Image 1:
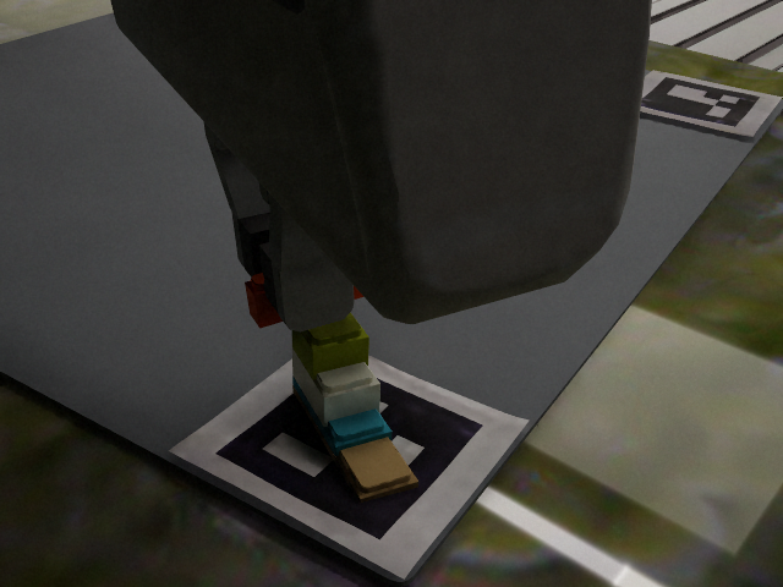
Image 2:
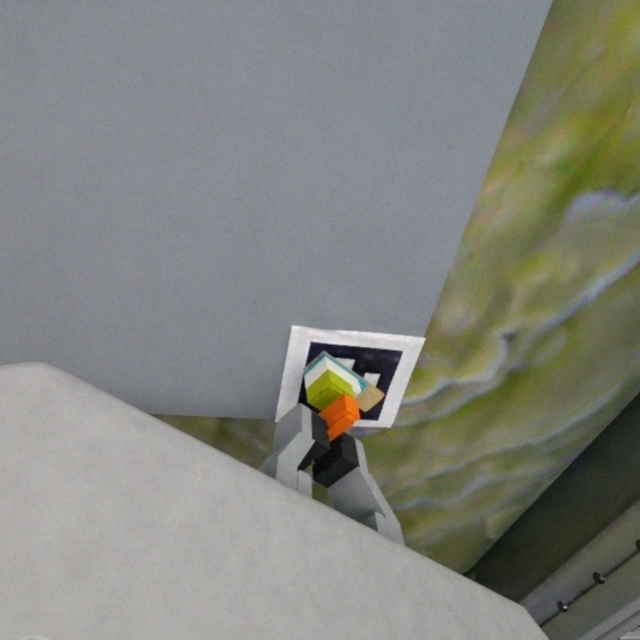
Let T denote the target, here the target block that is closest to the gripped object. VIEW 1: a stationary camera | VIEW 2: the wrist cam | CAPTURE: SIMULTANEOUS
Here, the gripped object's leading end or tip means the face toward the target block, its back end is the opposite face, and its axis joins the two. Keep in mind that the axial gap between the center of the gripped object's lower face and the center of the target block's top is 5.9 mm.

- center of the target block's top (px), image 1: (329, 321)
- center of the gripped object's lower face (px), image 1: (313, 303)
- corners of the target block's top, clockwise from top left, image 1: (295, 312), (344, 302), (364, 329), (314, 341)
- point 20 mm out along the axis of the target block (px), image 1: (330, 254)
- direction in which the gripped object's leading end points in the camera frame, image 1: [0.06, 0.85, 0.52]
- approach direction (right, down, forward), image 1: [-0.04, 0.85, 0.53]
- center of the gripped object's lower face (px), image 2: (325, 416)
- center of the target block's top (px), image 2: (331, 402)
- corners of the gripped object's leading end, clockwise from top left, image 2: (296, 431), (344, 392), (357, 401), (309, 439)
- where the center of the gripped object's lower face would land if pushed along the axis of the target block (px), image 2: (324, 407)
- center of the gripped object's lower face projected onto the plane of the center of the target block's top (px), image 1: (313, 322)

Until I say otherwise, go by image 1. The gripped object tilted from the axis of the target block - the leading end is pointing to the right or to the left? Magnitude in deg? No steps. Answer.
right, 6°

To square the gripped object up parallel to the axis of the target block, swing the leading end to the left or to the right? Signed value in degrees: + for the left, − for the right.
6
